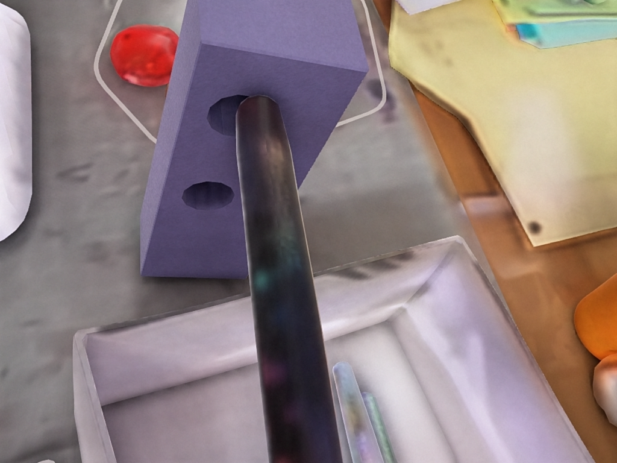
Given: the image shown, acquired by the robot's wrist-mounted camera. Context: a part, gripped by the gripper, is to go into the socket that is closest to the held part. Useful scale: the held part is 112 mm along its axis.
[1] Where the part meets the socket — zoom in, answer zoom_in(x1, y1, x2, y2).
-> zoom_in(50, 0, 370, 320)
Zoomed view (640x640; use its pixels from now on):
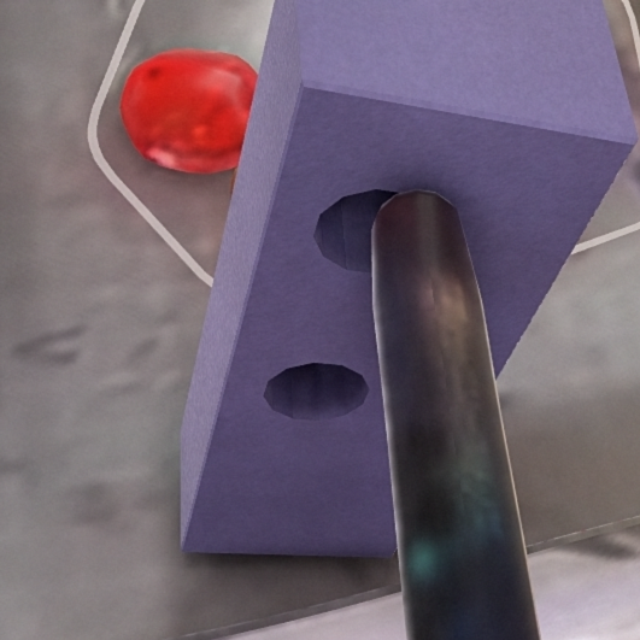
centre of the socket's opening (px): [376, 233]
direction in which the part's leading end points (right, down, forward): [-0.15, -0.86, 0.49]
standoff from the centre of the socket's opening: 1.2 mm
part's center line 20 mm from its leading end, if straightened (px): [433, 358]
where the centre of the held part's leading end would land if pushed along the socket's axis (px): [413, 200]

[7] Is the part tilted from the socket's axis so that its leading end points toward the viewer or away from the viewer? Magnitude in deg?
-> 0°

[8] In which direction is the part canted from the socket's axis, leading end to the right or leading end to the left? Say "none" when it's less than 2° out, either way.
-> none

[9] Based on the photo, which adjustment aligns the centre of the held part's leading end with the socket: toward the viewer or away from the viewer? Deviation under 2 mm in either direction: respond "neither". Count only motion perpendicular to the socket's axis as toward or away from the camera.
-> away

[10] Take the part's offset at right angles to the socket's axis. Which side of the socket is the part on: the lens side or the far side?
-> the lens side

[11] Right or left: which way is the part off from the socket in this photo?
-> It's off to the right.

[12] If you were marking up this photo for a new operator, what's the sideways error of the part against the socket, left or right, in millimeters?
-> Right, 4.5 mm
